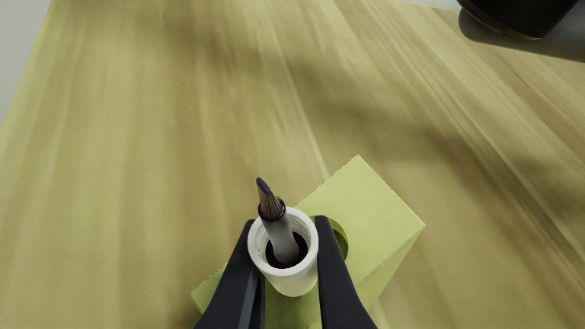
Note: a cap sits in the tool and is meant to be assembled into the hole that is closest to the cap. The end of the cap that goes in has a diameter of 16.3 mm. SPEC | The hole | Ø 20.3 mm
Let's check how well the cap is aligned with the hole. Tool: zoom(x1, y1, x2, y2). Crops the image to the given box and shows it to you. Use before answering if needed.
zoom(200, 159, 370, 329)
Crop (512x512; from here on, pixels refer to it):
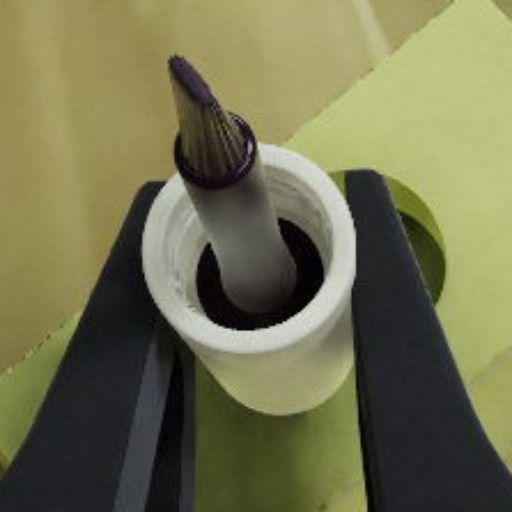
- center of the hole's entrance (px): [352, 261]
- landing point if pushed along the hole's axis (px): [285, 341]
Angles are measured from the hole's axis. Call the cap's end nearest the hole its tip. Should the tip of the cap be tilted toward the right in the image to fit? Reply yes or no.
yes
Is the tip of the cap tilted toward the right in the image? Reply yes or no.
no
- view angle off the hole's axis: 10°
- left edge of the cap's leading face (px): [207, 338]
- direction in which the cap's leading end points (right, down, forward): [0.07, 0.39, 0.92]
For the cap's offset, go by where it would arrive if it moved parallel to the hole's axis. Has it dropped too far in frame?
Yes
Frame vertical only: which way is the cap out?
Toward the bottom
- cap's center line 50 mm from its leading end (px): [236, 213]
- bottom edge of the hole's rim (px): [353, 357]
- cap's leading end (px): [282, 338]
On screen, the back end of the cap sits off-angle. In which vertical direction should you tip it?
Down
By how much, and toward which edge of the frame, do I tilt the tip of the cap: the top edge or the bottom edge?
4° toward the top edge
